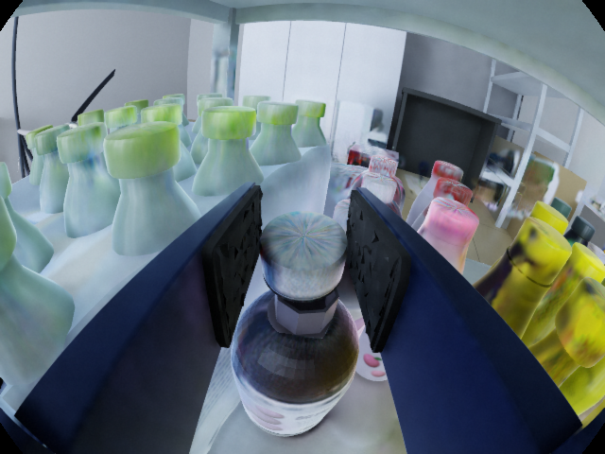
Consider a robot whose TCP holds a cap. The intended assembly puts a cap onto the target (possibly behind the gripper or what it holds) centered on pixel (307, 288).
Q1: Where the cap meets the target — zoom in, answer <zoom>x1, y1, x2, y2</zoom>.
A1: <zoom>240, 220, 390, 370</zoom>
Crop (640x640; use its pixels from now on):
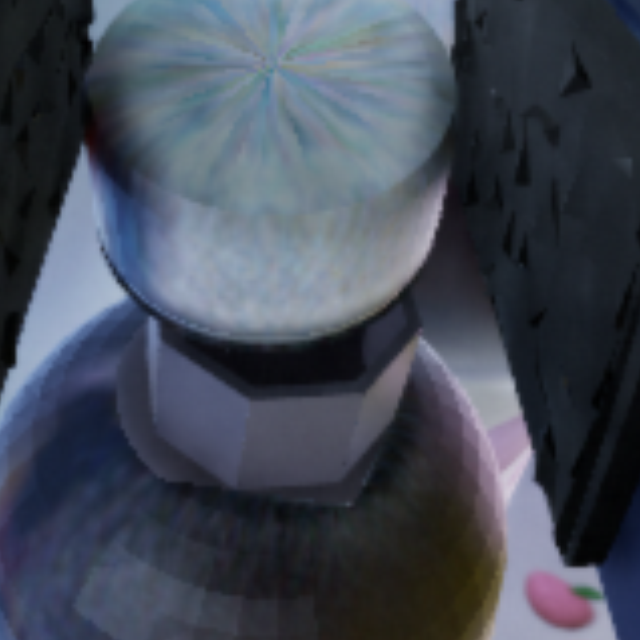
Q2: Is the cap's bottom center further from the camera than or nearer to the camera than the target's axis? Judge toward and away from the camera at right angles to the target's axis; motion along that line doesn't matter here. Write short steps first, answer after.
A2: Bottom at (265, 207), target at (285, 293)
Gap along the axis ≈ 6.4 mm
Pushed straight on, it lands at (258, 255)
Its miss has a component of 33.1 px further from the camera
Scale that way ≈ 7.41 px/mm
Offset = 33.1 / 7.41 = 4.5 mm
Final answer: further
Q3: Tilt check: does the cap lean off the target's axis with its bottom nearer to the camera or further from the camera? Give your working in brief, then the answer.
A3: Bottom at (265, 207)
10 mm back along its center line: (268, 134)
If it were straight, that would be at (277, 124)
The difference has a component of 10.4 px nearer to the camera
At about 7.05 px/mm, that's 10.4 / 7.05 = 1.5 mm
Its rear end leans asin(1.5 / 10) = 9° that way, so its bottom points further from the camera
Final answer: further
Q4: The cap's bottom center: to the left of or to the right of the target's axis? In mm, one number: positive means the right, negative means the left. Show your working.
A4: Bottom at (265, 207), target at (285, 293)
Gap along the axis ≈ 6.4 mm
Pushed straight on, it lands at (258, 255)
Its miss has a component of 32.4 px to the left
Scale that way ≈ 10.37 px/mm
Offset = 32.4 / 10.37 = 3.1 mm
Final answer: -3.1
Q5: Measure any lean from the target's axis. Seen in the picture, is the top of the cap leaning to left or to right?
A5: left
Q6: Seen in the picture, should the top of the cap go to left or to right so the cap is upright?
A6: right
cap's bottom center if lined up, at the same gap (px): (294, 245)
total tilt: 9°
